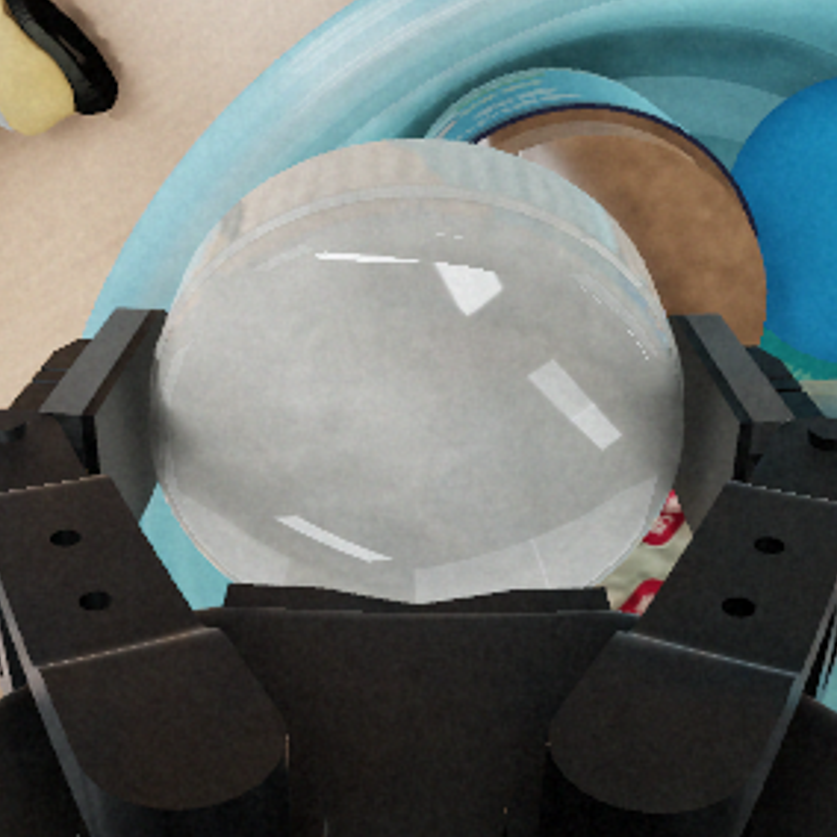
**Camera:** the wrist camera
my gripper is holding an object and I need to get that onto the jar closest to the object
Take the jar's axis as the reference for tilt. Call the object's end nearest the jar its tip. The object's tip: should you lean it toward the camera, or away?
away
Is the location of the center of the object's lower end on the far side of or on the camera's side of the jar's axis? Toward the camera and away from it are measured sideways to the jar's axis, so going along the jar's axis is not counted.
Camera's side
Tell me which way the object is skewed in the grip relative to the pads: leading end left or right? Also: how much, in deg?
0 degrees
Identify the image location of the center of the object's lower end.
[416, 365]
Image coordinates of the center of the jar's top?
[590, 316]
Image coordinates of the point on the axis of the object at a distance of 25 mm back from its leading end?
[416, 478]
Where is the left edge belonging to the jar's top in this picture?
[408, 352]
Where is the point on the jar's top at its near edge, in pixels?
[558, 137]
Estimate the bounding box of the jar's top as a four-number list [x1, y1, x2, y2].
[405, 134, 767, 477]
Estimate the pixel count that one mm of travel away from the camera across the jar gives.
5.5
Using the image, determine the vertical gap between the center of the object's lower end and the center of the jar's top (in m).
0.028 m
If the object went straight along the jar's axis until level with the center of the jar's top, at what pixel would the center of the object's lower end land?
[418, 299]
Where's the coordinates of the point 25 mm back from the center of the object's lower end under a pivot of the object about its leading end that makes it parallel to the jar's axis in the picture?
[413, 445]
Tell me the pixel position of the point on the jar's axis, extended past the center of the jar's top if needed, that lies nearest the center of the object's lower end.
[617, 383]
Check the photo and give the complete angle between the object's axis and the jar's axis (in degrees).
11 degrees
